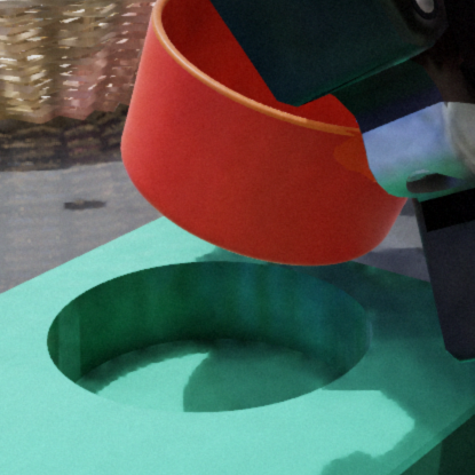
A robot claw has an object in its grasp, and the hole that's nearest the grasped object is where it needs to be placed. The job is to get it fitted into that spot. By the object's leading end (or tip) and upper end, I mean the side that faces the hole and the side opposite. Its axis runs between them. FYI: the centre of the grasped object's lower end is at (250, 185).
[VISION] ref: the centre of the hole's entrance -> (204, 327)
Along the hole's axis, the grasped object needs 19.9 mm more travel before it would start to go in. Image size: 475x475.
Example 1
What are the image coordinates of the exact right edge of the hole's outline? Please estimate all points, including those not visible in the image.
(371, 324)
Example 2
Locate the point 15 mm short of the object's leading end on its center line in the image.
(274, 124)
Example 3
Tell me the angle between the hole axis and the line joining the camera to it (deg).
63°
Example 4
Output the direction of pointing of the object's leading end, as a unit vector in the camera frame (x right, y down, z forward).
[-0.22, 0.76, 0.61]
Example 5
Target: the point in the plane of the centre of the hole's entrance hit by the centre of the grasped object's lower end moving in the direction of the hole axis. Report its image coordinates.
(252, 269)
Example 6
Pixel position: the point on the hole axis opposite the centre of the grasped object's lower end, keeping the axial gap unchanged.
(201, 237)
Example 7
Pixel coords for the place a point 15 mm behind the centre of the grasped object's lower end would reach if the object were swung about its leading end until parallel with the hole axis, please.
(249, 117)
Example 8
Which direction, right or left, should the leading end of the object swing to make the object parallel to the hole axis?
right
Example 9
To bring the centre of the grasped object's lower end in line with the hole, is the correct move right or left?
left
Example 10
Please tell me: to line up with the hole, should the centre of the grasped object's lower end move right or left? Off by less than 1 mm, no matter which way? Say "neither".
left
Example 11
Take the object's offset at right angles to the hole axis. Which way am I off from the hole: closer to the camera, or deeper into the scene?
Deeper into the scene.
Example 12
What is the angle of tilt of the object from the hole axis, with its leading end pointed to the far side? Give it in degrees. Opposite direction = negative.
+11
